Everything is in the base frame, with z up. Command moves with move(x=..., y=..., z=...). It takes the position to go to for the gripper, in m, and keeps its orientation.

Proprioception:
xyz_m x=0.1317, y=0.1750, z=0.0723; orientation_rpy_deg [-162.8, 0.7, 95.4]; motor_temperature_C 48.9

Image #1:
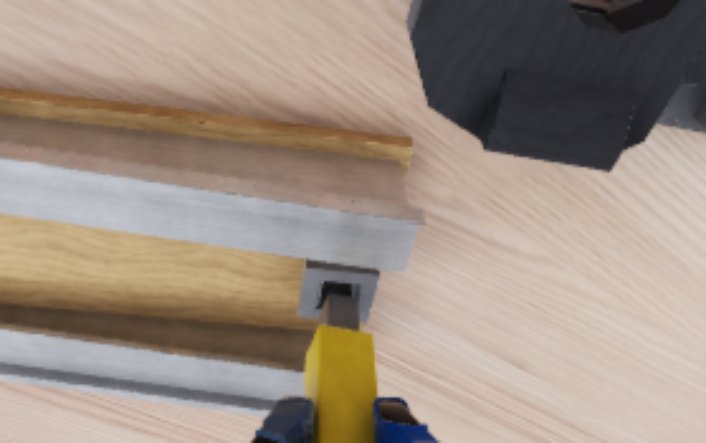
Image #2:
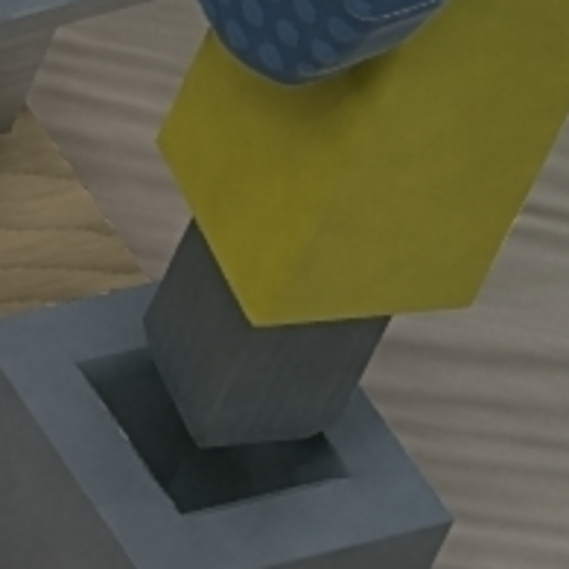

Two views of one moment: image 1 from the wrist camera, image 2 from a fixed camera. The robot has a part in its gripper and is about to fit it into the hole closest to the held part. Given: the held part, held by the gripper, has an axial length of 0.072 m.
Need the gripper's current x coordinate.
0.1317 m

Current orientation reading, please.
[-162.8, 0.7, 95.4]

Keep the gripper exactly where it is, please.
move(x=0.1317, y=0.1750, z=0.0723)
